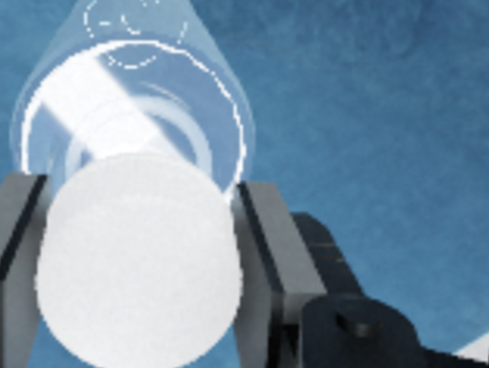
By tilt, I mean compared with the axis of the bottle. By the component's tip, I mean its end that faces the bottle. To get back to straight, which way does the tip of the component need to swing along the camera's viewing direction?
Away from the camera
